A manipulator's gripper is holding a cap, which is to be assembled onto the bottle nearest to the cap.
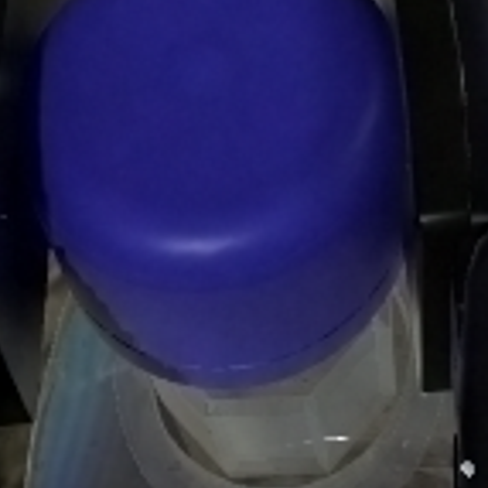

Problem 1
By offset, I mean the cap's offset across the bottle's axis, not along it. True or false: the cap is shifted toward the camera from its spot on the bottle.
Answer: False

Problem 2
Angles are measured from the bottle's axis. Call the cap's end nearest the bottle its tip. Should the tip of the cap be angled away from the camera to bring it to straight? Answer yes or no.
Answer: yes

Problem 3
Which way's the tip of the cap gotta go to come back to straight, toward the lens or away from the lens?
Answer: Away
